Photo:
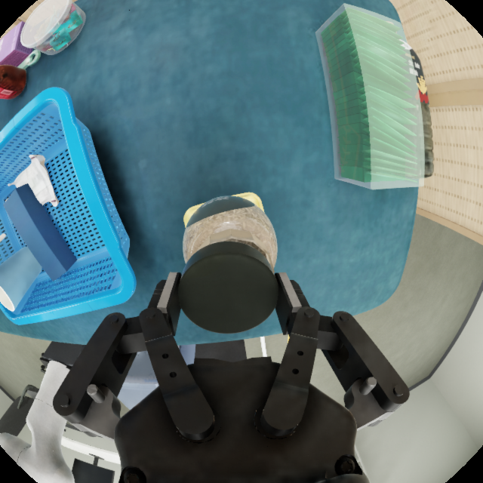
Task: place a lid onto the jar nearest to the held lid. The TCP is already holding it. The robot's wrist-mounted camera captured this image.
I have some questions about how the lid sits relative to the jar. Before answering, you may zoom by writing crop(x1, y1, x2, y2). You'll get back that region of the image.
crop(130, 210, 290, 370)
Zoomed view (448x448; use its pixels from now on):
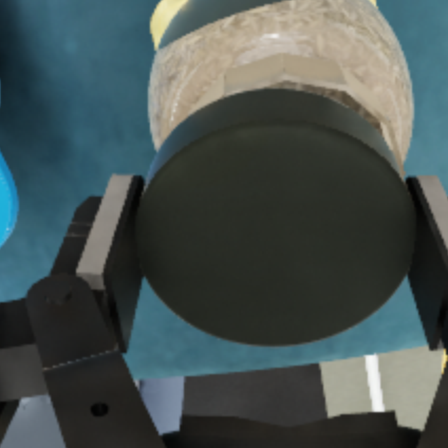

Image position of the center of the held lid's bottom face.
[274, 204]

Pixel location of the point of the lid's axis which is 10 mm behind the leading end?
[275, 227]

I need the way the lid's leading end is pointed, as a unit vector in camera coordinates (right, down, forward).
[-0.08, -0.39, 0.92]

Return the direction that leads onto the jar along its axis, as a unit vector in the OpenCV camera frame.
[-0.10, -0.37, 0.92]

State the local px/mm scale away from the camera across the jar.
3.5

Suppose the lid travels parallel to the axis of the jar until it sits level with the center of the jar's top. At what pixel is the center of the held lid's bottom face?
[274, 201]

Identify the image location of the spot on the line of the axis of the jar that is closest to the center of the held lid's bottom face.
[292, 185]

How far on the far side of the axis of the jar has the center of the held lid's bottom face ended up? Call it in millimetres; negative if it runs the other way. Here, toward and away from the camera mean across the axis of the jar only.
4.7

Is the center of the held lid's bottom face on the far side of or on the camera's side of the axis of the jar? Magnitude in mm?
far side, 4.7 mm
